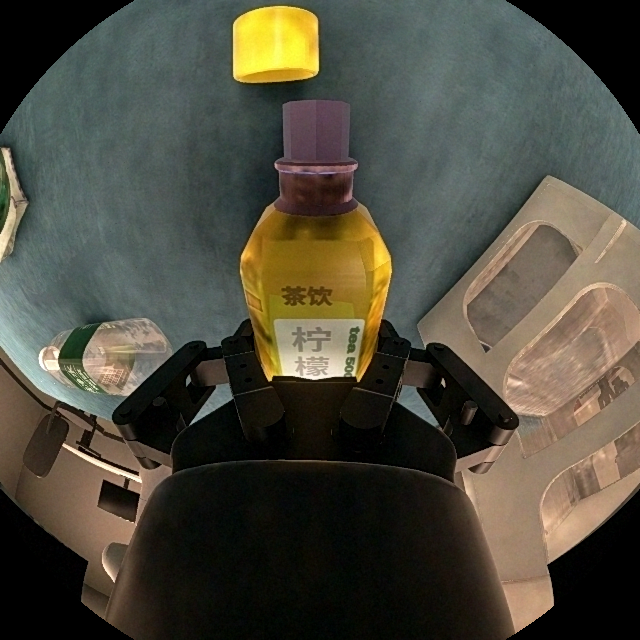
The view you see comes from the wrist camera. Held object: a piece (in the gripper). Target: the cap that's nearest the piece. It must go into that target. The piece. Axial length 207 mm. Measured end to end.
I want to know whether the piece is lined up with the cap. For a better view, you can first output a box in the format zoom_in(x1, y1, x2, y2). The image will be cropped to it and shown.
zoom_in(170, 20, 460, 310)
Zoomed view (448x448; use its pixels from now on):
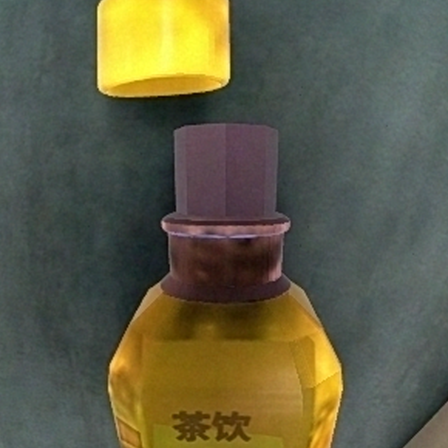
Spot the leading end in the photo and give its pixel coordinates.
(226, 127)
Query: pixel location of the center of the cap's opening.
(163, 87)
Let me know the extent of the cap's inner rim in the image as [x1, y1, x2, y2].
[107, 76, 220, 96]
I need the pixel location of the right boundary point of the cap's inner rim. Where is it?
(220, 85)
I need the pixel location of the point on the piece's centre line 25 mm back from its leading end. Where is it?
(225, 222)
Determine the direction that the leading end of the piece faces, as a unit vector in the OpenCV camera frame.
[0.01, -0.73, -0.69]
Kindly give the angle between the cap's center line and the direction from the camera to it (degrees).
79
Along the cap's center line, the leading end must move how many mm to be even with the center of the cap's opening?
11.3 mm
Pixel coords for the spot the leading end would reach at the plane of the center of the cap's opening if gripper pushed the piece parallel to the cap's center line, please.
(226, 85)
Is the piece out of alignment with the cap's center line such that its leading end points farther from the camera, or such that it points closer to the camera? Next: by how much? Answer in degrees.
1 deg farther
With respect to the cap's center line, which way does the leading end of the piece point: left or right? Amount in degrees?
0 deg
